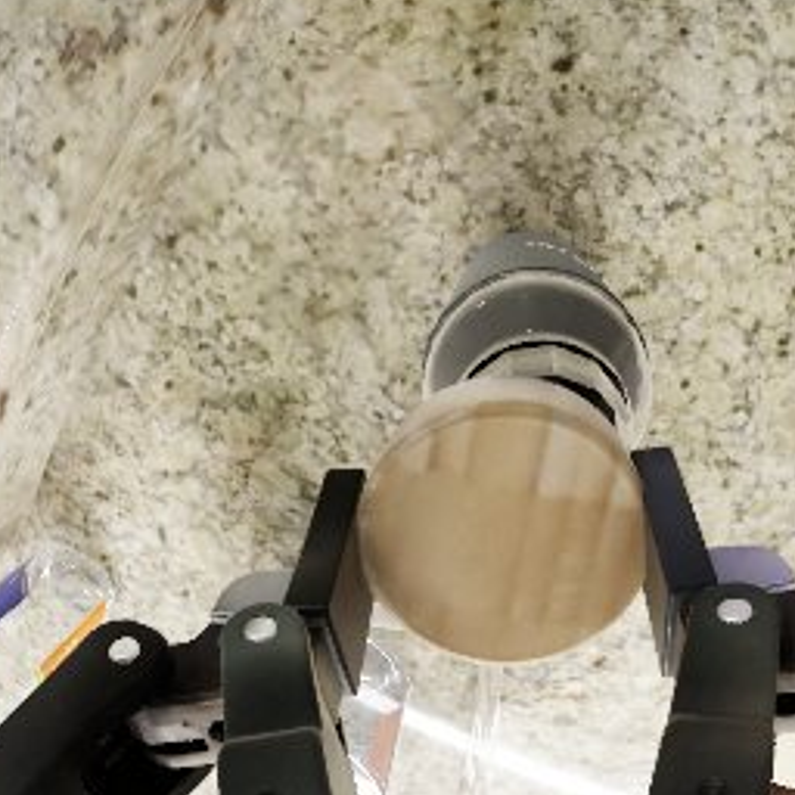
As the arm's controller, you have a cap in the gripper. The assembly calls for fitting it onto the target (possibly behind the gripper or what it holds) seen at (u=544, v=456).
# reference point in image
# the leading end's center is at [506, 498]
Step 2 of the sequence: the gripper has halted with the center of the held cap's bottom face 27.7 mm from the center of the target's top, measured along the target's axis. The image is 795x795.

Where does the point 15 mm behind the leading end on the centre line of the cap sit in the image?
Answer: [504, 528]

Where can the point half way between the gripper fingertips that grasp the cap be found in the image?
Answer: [504, 496]

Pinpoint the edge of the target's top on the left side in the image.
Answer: [449, 459]

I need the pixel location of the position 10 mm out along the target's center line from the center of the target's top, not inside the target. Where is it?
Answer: [545, 473]

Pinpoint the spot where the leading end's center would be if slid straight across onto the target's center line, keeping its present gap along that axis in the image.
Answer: [549, 507]

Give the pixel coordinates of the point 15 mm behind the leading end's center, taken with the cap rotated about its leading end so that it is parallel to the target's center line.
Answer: [505, 533]

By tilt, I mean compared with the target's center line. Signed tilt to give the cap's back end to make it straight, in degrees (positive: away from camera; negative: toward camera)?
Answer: +3°

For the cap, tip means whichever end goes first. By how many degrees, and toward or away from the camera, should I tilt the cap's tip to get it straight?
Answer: 3 degrees, toward the camera.

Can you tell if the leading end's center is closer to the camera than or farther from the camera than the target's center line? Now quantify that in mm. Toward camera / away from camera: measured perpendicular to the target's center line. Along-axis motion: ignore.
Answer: 2 mm closer

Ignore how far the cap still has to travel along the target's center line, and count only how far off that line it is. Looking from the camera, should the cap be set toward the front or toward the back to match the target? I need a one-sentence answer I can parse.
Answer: It should be set toward the back.

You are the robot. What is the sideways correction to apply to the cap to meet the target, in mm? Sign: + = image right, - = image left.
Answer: +8 mm

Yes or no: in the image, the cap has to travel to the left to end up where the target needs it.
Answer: No
